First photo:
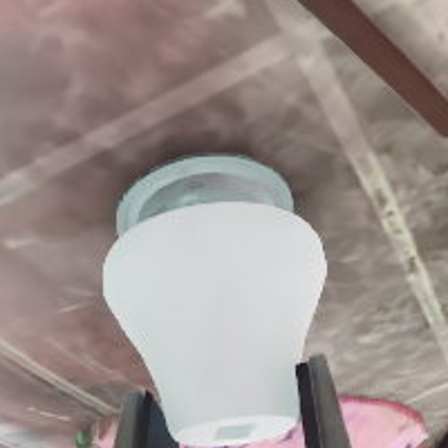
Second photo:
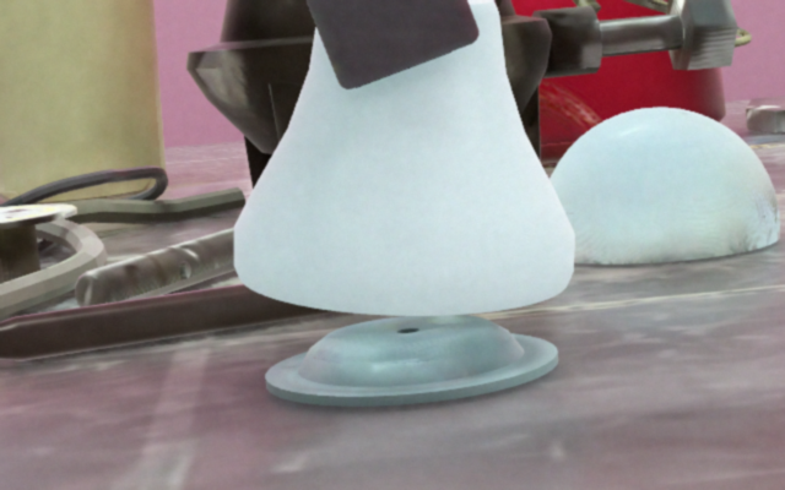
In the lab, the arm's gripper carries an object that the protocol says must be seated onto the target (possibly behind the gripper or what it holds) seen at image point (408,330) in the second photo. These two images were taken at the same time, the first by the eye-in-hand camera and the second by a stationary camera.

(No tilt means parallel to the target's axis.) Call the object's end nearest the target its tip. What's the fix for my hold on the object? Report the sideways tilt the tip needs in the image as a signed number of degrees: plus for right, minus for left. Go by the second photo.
6°
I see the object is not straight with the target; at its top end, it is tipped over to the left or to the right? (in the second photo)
It is tipped to the right.
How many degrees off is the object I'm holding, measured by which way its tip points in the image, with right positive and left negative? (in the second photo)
-6°
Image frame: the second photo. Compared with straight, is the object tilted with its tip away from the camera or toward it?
It's tilted with its tip away from the camera.
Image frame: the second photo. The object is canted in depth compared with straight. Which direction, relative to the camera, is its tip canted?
Away from the camera
